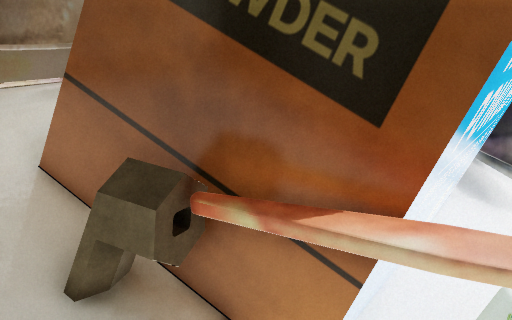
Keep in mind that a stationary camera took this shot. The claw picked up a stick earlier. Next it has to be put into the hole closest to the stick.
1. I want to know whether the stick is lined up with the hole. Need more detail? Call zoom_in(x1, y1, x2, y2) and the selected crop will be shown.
zoom_in(130, 130, 260, 260)
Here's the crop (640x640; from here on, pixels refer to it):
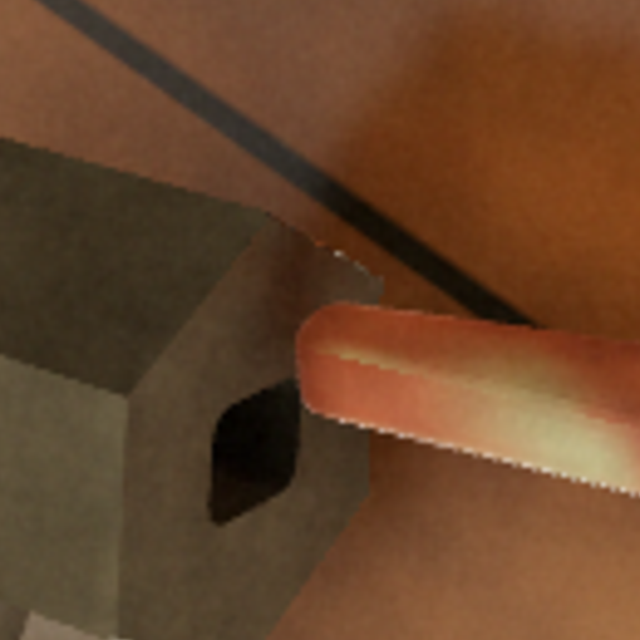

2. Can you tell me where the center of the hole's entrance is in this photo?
[255, 450]

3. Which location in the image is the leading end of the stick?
[305, 354]

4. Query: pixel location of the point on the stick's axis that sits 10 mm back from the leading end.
[436, 378]

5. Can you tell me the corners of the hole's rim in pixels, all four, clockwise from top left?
[213, 413], [303, 370], [295, 485], [207, 533]

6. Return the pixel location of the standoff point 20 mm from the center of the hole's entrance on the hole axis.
[498, 529]

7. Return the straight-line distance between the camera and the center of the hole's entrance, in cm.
20.6 cm

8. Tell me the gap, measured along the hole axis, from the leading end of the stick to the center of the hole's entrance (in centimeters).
0.2

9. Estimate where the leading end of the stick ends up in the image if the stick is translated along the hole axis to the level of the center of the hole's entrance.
[277, 345]

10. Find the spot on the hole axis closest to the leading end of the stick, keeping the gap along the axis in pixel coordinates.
[283, 459]

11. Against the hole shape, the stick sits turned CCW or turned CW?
CCW

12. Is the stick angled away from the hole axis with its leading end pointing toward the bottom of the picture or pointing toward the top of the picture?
down

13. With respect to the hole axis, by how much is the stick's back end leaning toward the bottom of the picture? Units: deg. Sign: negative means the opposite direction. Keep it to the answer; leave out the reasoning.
-6

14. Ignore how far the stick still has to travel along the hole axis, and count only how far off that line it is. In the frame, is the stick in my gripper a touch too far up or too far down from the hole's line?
up

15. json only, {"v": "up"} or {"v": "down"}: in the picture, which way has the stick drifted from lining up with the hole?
{"v": "up"}

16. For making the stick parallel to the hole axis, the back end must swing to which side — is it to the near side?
yes

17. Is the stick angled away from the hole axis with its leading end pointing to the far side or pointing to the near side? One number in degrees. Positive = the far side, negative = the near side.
-7
